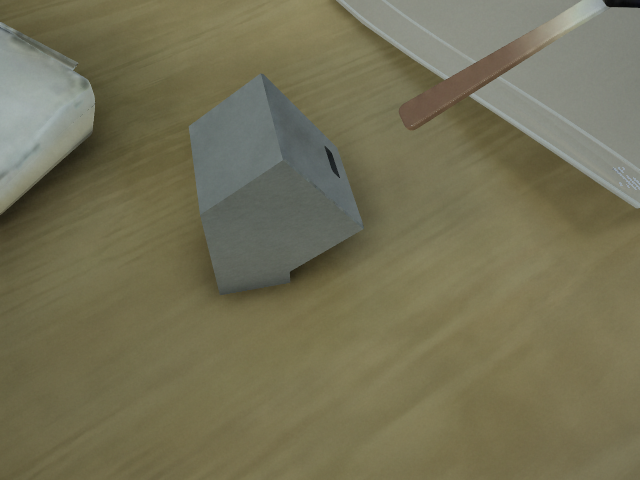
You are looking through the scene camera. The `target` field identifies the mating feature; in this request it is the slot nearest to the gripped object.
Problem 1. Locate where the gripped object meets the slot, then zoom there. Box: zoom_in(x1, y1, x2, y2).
zoom_in(280, 40, 530, 290)
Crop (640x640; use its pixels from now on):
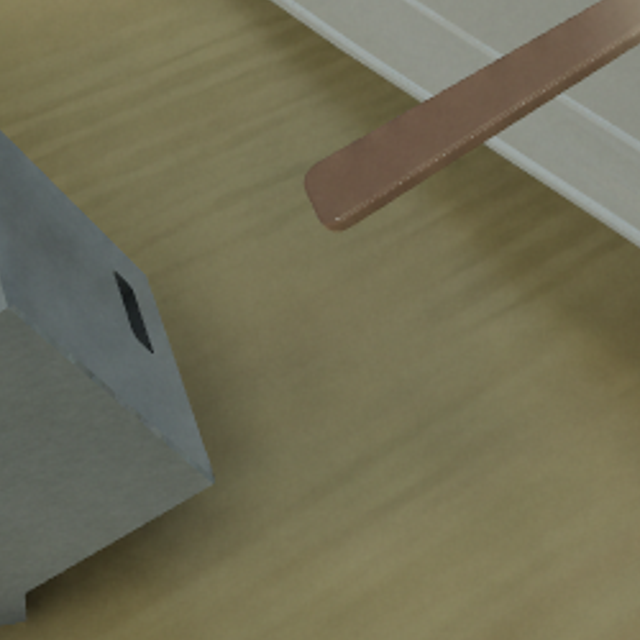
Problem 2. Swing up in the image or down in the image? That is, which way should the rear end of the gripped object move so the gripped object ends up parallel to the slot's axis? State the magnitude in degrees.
1 deg up
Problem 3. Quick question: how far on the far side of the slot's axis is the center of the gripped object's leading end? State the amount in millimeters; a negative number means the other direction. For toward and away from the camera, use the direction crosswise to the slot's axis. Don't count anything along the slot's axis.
2
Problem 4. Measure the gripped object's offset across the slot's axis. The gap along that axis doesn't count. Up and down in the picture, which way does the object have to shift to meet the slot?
Up
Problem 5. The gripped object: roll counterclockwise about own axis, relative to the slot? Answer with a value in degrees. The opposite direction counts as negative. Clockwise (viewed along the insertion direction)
4
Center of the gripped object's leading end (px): (313, 207)
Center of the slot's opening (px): (133, 311)
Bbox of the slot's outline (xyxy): [111, 267, 155, 356]
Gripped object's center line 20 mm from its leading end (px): (440, 129)
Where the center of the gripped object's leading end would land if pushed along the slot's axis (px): (140, 317)
